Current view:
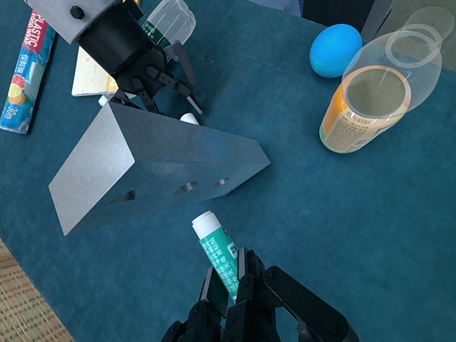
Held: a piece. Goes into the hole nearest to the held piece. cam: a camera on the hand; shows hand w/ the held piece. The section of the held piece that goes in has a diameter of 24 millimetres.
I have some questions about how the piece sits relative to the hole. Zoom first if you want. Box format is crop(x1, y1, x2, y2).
crop(110, 160, 290, 340)
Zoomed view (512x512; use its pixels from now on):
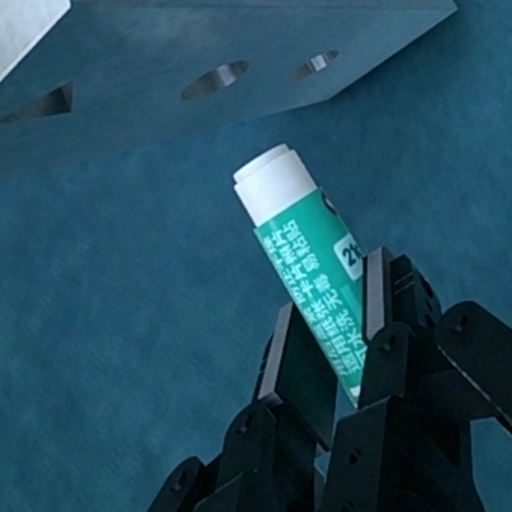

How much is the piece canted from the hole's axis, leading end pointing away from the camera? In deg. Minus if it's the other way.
-1

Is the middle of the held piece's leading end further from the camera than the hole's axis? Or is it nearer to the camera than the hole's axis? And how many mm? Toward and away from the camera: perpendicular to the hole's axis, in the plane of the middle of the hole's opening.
nearer, 2.0 mm

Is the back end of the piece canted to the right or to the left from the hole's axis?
right

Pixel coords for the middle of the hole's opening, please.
(216, 80)

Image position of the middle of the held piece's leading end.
(259, 159)

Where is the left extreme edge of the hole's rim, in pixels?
(181, 98)

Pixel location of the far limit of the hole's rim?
(220, 89)

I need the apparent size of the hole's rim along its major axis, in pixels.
77 px

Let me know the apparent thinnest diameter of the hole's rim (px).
20 px

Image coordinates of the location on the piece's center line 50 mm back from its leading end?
(346, 306)

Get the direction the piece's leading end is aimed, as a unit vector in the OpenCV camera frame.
[-0.54, -0.82, 0.21]

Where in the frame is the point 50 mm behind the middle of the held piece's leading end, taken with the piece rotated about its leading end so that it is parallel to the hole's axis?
(338, 312)

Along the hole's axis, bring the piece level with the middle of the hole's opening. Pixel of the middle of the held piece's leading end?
(217, 77)

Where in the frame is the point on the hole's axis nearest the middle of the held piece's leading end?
(257, 161)
